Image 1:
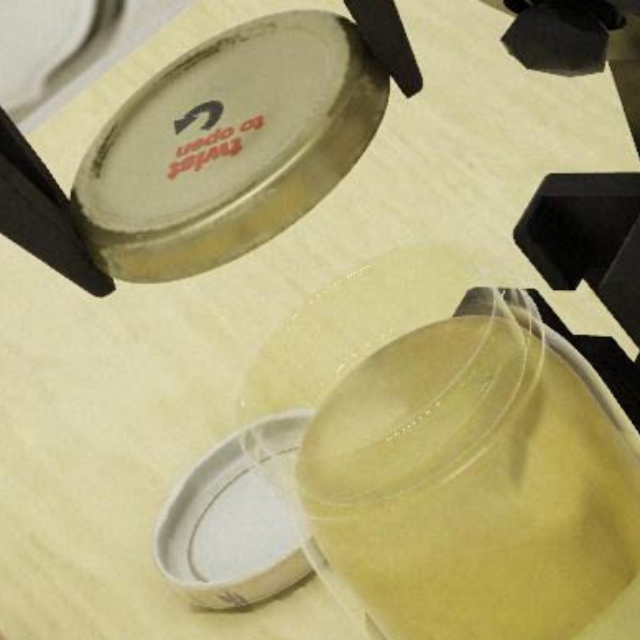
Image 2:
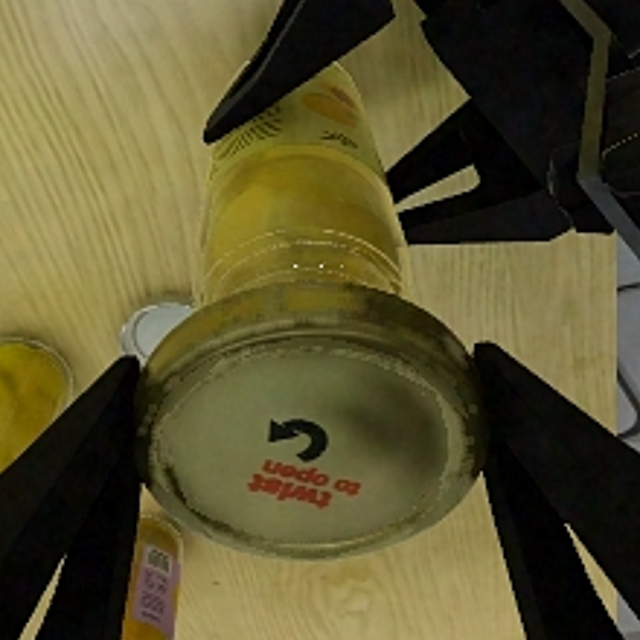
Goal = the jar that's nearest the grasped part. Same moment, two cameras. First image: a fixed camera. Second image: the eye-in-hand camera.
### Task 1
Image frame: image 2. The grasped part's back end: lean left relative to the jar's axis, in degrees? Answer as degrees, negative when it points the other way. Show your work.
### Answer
Leading end at [307, 415]
10 mm back along its center line: [310, 468]
If it were straight, that would be at [310, 468]
The difference has a component of 0.5 px right
At about 6.67 px/mm, that's 0.5 / 6.67 = 0.1 mm
Its back end leans asin(0.1 / 10) = 1° that way, so its leading end points left
Answer: -1

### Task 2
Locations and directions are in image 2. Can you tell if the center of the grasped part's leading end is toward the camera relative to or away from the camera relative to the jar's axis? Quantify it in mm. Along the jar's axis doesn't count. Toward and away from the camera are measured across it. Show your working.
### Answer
Image 2: leading end at [307, 415], jar at [305, 356]
Image 1: leading end at [238, 160], jar at [366, 349]
Let g be the gap along the axis, d the offset away from image 2's camera, and s the offset to the right in image 2
s ≈ -0.3 mm
In image 2 it looks 9.3 mm out along the axis: 0.7 g + 0.72 d = 9.3
In image 1 it looks 36.2 mm out along the axis: 0.85 g - 0.53 d - 0.05 s = 36.2
Solving: g = 31.5 mm, d = -17.7 mm
Answer: Toward, 17.7 mm
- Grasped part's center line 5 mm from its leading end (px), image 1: [222, 137]
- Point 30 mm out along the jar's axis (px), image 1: [269, 216]
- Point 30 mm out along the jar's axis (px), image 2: [312, 477]
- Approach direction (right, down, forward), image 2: [0.01, -0.48, 0.88]
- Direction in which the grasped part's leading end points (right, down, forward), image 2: [0.01, -0.48, 0.88]
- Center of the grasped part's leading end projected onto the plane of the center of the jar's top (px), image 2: [299, 292]
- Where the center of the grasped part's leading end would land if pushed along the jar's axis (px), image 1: [338, 298]
